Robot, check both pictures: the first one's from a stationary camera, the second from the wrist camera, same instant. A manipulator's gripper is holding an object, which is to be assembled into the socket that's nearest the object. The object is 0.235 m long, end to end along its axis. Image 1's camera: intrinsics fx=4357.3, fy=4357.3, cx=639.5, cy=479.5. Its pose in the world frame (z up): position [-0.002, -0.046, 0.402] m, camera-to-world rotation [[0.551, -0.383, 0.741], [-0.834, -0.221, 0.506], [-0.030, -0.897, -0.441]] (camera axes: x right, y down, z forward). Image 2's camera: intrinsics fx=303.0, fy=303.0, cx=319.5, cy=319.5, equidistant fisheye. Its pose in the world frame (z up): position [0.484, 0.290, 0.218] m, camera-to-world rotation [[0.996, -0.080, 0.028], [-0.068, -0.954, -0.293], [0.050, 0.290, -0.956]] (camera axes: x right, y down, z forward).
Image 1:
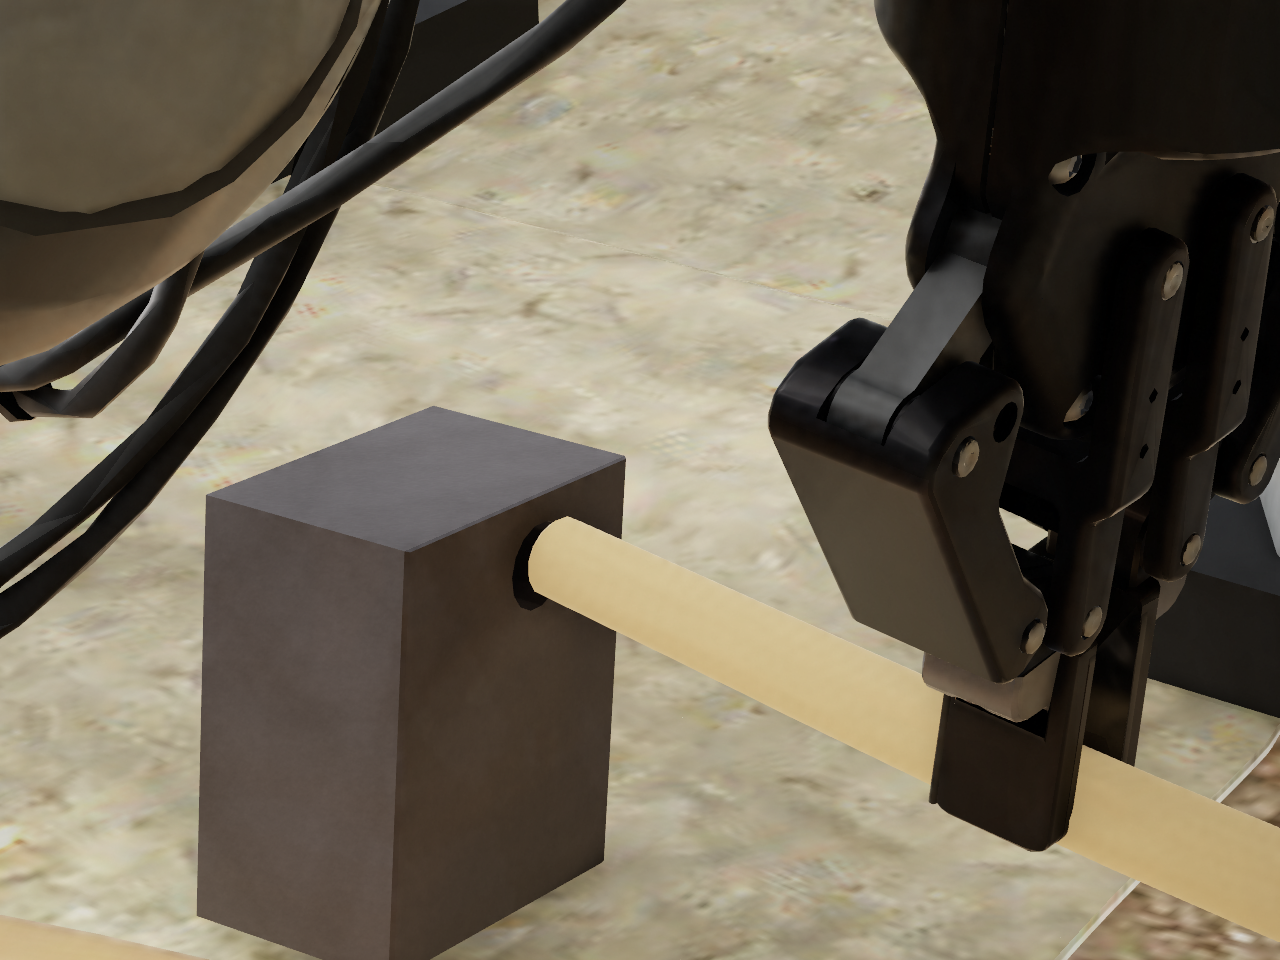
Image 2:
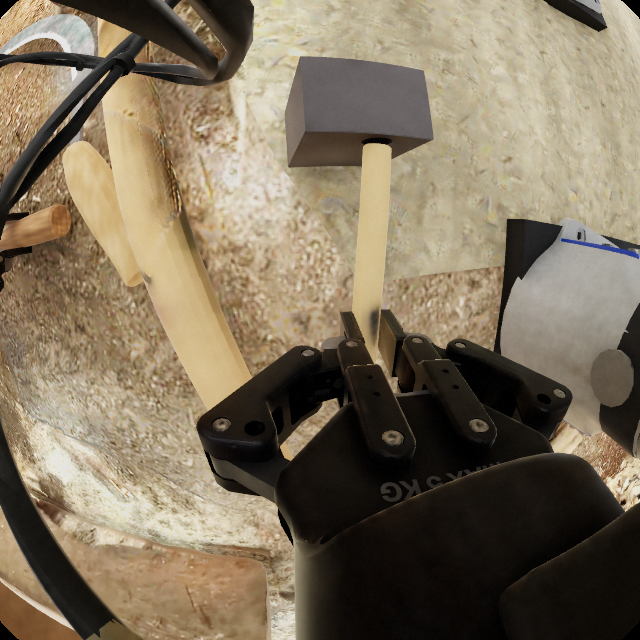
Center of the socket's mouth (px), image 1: [539, 565]
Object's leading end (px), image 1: [549, 552]
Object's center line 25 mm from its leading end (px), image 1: [669, 605]
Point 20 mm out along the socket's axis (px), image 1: [638, 593]
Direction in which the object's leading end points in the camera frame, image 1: [-0.80, -0.33, 0.50]
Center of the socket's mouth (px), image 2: [376, 141]
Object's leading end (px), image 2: [377, 145]
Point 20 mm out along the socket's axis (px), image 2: [380, 179]
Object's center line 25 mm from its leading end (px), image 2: [376, 194]
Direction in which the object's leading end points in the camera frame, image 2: [-0.01, -0.92, -0.39]
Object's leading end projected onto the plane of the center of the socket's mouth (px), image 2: [376, 139]
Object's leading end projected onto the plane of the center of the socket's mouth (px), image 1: [535, 548]
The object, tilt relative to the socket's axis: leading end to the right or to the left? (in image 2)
Right
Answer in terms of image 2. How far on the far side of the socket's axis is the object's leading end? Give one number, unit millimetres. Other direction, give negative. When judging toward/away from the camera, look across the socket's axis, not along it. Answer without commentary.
-3.7
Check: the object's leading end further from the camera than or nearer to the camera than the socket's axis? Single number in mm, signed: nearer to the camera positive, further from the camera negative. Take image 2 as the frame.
3.7
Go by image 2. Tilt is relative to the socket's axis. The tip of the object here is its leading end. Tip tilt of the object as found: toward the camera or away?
As found, the tip is tilted 4.9° toward the camera.
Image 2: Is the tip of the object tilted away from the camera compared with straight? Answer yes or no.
no
